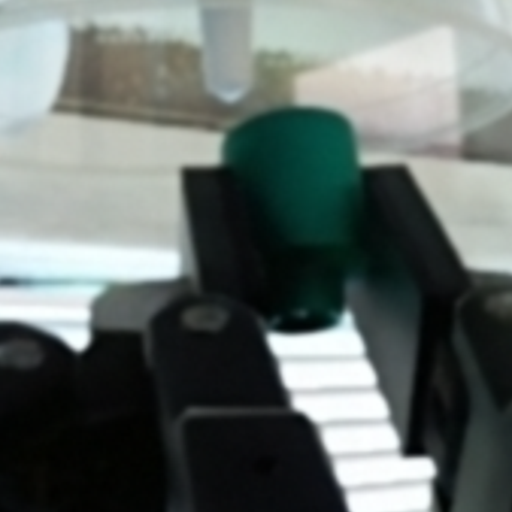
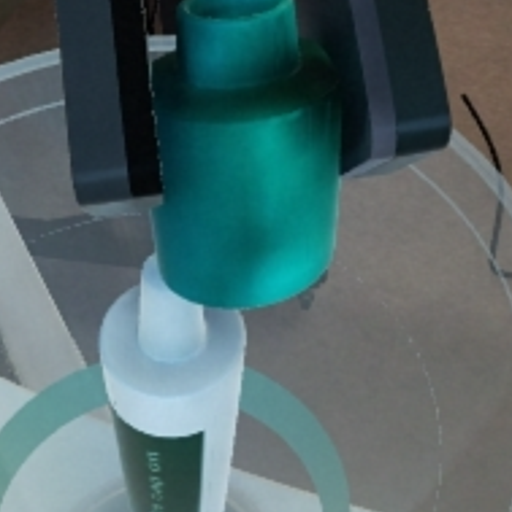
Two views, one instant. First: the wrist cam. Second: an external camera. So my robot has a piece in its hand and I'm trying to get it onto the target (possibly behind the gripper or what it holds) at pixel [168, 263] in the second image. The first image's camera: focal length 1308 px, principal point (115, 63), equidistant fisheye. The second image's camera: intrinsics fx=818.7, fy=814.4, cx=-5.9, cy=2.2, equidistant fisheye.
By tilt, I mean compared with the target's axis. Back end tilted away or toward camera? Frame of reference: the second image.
away
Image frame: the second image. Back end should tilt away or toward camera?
toward
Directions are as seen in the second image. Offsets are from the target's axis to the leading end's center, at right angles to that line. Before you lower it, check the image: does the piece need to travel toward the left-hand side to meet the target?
Yes
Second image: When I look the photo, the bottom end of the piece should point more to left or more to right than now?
left
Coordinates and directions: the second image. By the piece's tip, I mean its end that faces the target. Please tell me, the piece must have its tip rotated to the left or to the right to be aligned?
To the left.
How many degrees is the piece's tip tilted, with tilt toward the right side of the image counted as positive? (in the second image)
2.2°
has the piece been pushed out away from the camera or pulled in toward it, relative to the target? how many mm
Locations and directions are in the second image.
pulled in toward the camera, 3 mm
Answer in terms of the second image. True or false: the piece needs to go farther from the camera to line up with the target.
True
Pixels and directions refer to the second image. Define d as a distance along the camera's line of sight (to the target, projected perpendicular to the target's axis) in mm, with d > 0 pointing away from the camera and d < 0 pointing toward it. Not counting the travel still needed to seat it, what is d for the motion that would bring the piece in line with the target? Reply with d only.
3
